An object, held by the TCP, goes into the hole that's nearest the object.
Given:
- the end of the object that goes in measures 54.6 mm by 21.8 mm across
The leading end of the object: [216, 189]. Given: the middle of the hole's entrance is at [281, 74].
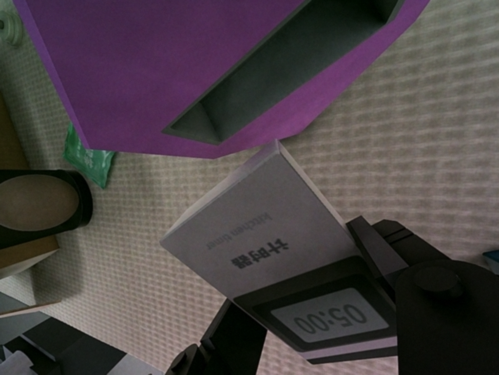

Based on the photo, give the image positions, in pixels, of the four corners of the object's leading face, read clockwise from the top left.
[185, 210], [276, 137], [278, 149], [156, 242]
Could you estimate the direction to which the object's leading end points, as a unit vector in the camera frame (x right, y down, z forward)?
[-0.64, -0.73, -0.24]
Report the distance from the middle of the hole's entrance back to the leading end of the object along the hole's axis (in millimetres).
16.7 mm
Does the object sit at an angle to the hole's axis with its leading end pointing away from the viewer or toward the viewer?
toward
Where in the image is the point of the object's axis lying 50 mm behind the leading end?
[295, 272]
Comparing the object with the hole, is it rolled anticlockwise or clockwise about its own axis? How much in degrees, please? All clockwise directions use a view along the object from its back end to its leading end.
clockwise, 1°
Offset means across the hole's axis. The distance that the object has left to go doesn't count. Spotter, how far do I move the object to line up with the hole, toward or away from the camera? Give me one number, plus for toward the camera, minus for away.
+15.0 mm
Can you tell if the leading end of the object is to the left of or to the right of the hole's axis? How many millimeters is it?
left, 33.4 mm
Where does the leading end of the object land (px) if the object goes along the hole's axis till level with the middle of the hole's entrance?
[196, 149]
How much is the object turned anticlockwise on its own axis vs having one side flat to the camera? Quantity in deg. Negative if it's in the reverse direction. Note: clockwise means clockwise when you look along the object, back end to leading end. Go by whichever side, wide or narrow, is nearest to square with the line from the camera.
31
